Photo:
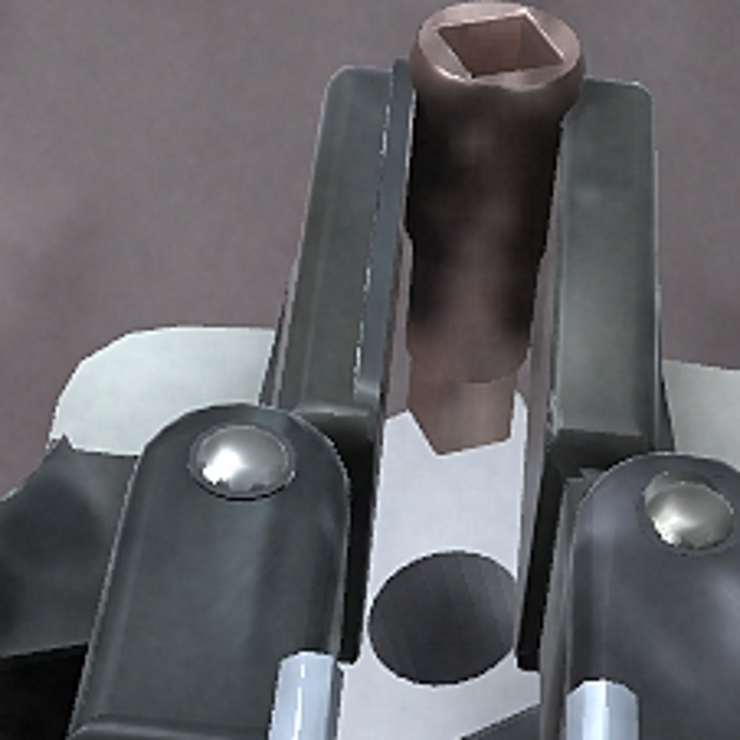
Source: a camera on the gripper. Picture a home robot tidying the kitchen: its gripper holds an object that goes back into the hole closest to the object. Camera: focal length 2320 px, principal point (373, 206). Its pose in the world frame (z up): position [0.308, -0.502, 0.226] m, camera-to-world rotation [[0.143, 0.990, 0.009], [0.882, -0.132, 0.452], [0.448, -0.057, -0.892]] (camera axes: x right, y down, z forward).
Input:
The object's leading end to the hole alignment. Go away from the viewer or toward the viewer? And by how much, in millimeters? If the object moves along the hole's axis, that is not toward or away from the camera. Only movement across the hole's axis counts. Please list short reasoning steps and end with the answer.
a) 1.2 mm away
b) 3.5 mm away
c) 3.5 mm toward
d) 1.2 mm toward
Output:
Leading end at (457, 425), hole at (446, 616)
Gap along the axis ≈ 21.4 mm
Pushed straight in, it lands at (503, 587)
Its miss has a component of 11.6 px away from the viewer
Scale that way ≈ 10.01 px/mm
Offset = 11.6 / 10.01 = 1.2 mm
Final answer: d
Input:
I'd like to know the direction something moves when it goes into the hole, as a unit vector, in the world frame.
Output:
[0.72, 0.40, -0.57]
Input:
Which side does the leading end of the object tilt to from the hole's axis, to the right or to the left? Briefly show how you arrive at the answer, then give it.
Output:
Leading end at (457, 425)
30 mm back along its center line: (494, 92)
If it were straight, that would be at (378, 145)
The difference has a component of 128.0 px to the right
At about 14.78 px/mm, that's 128.0 / 14.78 = 8.7 mm
Its back end leans asin(8.7 / 30) = 17° that way, so its leading end points to the left
Final answer: Left
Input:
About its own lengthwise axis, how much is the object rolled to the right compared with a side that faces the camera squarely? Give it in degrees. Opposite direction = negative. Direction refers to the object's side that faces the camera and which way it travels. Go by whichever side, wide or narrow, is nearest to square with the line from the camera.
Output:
27
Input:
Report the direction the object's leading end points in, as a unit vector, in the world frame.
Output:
[0.80, 0.10, -0.59]
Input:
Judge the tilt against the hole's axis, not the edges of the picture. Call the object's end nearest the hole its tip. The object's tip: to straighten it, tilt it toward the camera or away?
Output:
Away, by 7°.
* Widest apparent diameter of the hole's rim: 161 px
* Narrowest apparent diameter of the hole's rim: 132 px
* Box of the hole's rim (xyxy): [367, 550, 525, 686]
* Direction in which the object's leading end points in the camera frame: [-0.06, 0.81, 0.58]
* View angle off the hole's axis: 36°
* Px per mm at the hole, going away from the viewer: 10.1
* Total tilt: 18°
